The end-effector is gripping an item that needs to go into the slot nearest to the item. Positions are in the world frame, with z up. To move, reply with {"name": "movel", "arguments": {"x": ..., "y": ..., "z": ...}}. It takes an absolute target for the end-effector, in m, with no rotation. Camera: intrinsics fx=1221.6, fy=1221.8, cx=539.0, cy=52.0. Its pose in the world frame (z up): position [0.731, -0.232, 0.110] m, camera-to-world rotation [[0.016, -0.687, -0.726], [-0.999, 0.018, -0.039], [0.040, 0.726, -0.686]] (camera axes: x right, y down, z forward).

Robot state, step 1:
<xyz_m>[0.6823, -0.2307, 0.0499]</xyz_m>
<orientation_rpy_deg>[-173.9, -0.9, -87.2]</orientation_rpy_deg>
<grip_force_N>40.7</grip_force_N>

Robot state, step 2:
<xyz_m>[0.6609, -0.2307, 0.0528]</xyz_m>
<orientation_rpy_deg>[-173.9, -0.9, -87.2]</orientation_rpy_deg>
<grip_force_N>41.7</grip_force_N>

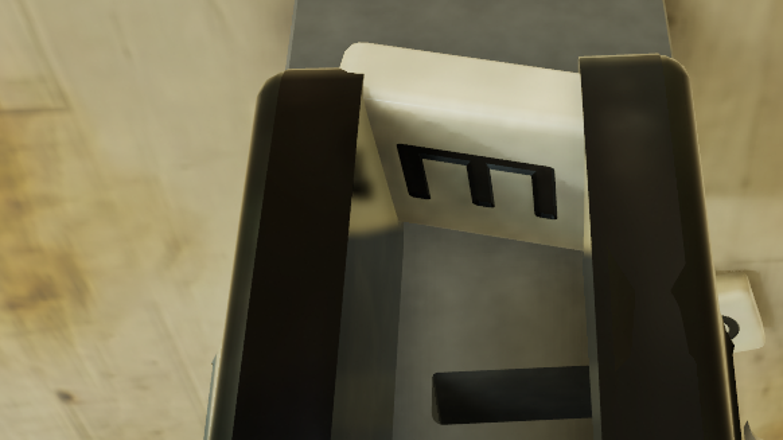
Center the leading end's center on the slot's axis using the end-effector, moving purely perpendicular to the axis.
{"name": "movel", "arguments": {"x": 0.6610, "y": -0.2342, "z": 0.0560}}
